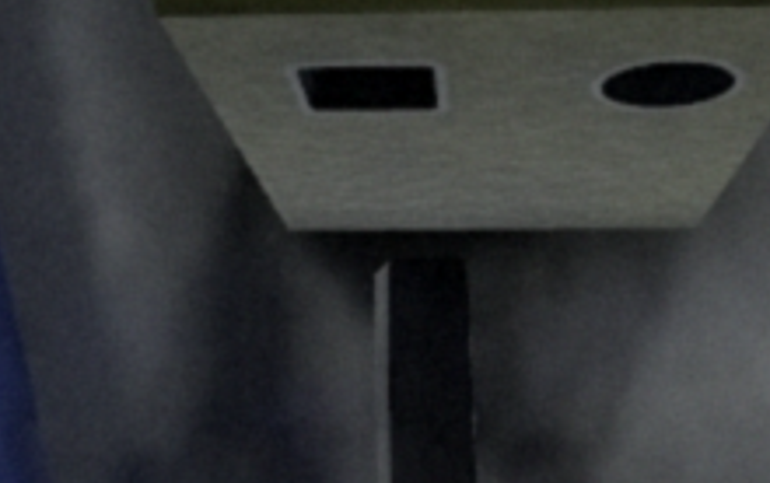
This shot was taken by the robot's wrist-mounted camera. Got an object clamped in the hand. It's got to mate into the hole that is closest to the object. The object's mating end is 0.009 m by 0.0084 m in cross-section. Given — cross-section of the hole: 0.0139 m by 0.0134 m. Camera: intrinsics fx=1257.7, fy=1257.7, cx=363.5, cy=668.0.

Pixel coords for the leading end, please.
(420, 264)

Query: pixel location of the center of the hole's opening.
(369, 89)

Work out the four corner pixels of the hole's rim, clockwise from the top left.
(294, 66), (434, 64), (438, 110), (311, 111)

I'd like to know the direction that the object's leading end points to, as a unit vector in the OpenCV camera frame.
[-0.05, -0.99, -0.14]

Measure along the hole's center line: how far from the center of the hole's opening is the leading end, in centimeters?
1.8 cm

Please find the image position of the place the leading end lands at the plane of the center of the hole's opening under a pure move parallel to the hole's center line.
(424, 89)

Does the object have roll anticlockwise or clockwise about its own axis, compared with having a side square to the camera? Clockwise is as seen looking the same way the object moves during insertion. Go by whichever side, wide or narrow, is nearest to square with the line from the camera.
clockwise

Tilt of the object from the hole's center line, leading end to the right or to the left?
left

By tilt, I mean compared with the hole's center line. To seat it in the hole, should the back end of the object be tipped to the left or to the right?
left

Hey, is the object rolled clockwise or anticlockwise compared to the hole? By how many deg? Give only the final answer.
clockwise, 15°

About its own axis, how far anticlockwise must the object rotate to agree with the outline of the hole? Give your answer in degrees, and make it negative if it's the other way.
15

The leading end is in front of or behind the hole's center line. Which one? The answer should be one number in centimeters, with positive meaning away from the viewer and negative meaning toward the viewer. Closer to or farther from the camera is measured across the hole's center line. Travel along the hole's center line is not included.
0.0

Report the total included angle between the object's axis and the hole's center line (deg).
4°
